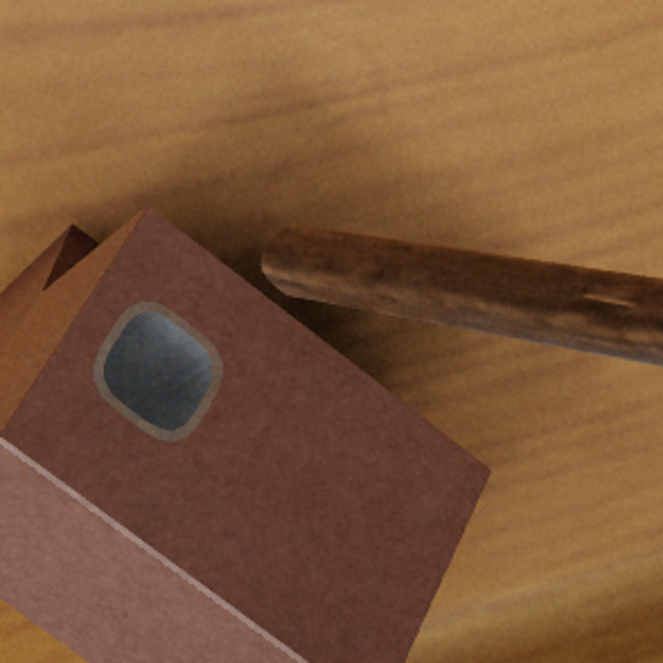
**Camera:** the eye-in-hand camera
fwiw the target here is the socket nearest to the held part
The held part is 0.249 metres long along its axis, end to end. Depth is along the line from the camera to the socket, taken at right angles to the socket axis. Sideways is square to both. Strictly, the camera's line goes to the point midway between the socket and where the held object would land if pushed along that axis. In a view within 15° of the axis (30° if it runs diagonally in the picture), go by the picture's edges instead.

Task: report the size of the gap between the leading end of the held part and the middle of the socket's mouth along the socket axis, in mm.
31.4
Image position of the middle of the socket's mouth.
(159, 370)
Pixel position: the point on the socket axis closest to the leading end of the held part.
(307, 262)
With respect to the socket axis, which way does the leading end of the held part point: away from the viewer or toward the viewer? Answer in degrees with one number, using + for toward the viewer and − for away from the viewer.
-16.1
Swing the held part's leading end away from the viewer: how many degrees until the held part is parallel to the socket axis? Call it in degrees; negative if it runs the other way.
-16.1
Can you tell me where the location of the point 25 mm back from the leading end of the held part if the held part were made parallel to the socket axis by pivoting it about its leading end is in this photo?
(425, 158)
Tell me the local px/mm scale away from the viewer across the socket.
8.3
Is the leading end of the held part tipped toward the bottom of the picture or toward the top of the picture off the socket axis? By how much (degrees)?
20.2° up
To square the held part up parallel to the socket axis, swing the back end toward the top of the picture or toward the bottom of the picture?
Up
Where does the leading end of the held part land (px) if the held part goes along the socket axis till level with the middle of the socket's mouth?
(140, 367)
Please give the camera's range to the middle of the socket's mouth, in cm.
27.1 cm
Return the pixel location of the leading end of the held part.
(288, 259)
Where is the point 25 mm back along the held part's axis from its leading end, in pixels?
(421, 281)
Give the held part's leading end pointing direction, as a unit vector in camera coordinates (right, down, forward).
[-0.59, 0.06, 0.80]
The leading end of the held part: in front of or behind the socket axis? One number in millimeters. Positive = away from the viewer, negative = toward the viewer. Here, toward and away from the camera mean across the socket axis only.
-1.6
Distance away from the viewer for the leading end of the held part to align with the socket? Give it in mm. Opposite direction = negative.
1.6
